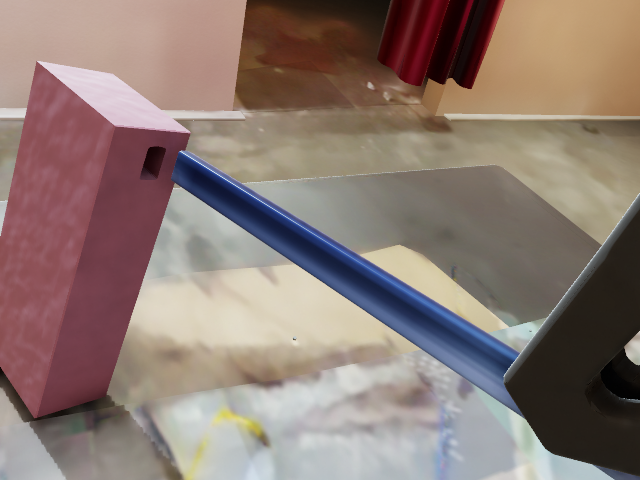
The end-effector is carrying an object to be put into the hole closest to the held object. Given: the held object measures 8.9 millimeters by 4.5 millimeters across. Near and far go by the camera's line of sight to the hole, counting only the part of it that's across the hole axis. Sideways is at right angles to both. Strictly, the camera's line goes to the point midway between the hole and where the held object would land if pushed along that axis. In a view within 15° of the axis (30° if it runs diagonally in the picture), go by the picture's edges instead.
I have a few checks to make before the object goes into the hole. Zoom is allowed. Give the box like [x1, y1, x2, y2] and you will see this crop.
[130, 100, 280, 250]
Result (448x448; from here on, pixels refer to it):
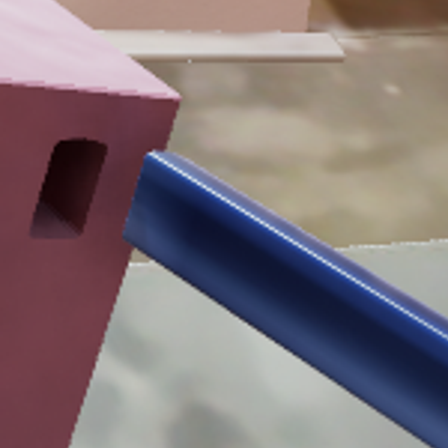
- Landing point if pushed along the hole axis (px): (110, 162)
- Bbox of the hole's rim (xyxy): [26, 136, 110, 239]
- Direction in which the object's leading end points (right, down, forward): [-0.71, -0.44, 0.55]
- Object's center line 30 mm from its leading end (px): (365, 332)
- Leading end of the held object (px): (152, 196)
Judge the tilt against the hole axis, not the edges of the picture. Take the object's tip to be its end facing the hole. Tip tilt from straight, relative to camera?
4° away from the camera.
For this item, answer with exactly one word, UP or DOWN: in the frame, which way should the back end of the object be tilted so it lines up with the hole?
DOWN
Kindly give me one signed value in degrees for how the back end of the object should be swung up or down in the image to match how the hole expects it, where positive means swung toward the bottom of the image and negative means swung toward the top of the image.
+4°
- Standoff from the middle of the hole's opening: 7 mm
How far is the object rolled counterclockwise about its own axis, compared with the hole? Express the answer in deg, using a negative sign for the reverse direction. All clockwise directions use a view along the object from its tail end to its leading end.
-3
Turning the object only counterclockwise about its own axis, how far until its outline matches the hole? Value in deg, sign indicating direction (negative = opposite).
3
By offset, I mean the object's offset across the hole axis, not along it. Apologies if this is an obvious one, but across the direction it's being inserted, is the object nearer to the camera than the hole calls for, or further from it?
further
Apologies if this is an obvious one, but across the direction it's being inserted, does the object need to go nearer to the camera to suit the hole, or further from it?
nearer
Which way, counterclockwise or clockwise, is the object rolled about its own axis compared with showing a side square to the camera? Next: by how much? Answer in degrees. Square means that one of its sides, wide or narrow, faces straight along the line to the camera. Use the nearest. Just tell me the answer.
Counterclockwise, 21°
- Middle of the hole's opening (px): (68, 189)
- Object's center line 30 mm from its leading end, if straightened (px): (361, 365)
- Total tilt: 6°
